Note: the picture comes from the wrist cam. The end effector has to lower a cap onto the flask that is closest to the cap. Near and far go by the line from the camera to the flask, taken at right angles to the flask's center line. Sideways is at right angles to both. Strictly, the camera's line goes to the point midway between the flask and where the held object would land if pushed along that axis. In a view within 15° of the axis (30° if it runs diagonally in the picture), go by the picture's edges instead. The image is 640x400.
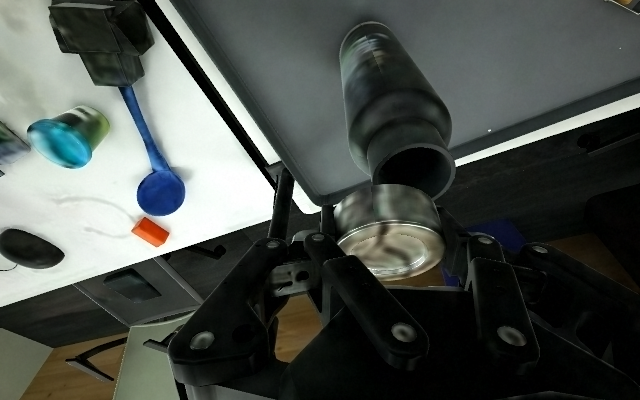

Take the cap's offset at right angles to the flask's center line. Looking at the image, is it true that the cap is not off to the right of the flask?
Yes

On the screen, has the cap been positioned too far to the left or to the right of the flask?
It has been positioned too far to the left.

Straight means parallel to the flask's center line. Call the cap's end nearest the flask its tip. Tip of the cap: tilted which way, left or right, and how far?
3.1° to the right

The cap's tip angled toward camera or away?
toward

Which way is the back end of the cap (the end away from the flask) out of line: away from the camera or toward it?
Away from the camera

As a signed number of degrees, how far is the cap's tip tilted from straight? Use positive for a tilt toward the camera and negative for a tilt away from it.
+6.3°

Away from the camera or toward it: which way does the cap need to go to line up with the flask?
toward

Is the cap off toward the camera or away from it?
away

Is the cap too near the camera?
No
